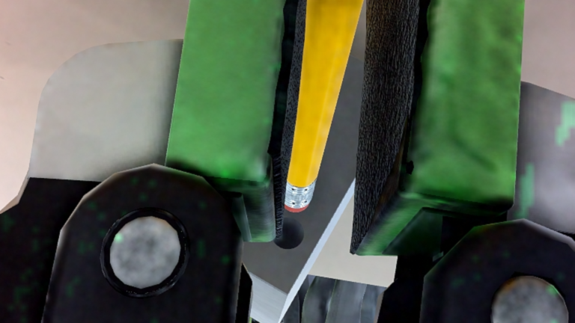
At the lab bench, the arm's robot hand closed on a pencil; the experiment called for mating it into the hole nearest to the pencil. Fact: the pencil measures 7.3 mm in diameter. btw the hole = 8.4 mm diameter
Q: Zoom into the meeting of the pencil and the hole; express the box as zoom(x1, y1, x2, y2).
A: zoom(220, 140, 370, 290)
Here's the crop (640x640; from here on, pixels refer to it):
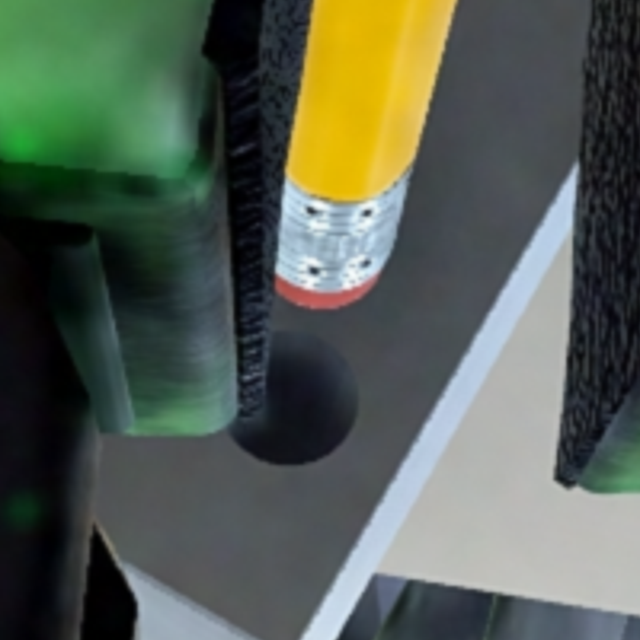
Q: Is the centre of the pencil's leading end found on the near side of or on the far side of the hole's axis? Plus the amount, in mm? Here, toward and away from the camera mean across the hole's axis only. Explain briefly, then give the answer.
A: Leading end at x=320, y=256, hole at x=287, y=397
Gap along the axis ≈ 18.5 mm
Pushed straight in, it lands at x=293, y=365
Its miss has a component of 32.4 px to the far side
Scale that way ≈ 15.94 px/mm
Offset = 32.4 / 15.94 = 2.0 mm
Answer: 2.0 mm to the far side
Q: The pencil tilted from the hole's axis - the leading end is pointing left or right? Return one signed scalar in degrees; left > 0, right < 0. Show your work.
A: Leading end at x=320, y=256
30 mm back along its center line: x=368, y=14
If it were straight, that would be at x=380, y=13
The difference has a component of 11.0 px left
At about 23.1 px/mm, that's 11.0 / 23.1 = 0.5 mm
Its tail end leans asin(0.5 / 30) = 1° that way, so its leading end points right
Answer: -1
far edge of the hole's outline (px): x=304, y=331
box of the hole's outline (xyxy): [217, 330, 358, 465]
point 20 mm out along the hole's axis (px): x=316, y=281
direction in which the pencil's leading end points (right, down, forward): [-0.06, 0.41, 0.91]
